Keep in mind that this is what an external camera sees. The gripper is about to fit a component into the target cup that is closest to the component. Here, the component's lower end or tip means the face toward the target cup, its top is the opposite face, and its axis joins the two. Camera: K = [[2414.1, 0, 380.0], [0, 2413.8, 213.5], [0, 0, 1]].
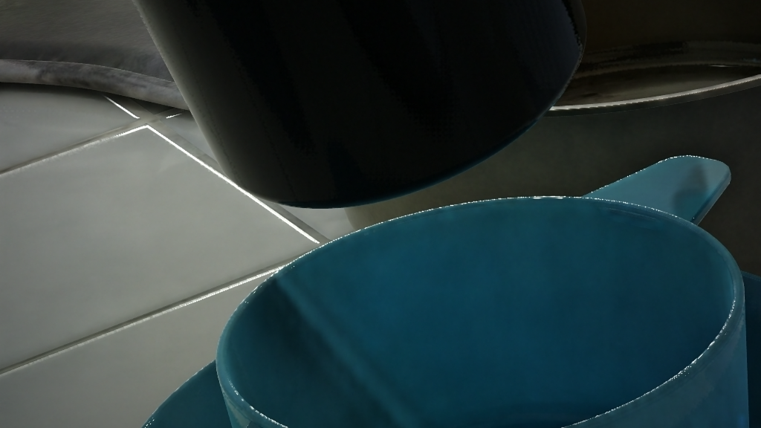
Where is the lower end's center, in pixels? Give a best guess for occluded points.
x=403, y=94
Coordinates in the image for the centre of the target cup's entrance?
x=478, y=313
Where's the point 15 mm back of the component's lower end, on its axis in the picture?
x=375, y=26
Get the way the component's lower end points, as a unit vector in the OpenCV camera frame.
[0.34, 0.77, 0.54]
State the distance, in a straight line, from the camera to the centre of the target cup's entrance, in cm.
43.0 cm
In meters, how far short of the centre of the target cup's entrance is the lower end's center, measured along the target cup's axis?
0.0357 m
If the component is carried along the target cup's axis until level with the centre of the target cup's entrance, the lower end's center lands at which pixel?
x=432, y=269
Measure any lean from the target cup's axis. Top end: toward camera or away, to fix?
away
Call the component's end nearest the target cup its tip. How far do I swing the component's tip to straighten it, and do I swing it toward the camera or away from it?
8°, toward the camera
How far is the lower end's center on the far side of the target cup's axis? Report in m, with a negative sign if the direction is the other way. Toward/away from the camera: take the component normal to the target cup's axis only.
+0.0201
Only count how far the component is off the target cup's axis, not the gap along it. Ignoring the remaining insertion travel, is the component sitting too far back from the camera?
Yes.
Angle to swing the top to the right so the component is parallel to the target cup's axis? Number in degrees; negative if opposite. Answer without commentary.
+11
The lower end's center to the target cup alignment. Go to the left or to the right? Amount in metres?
0.0069 m right
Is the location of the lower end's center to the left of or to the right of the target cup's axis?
left
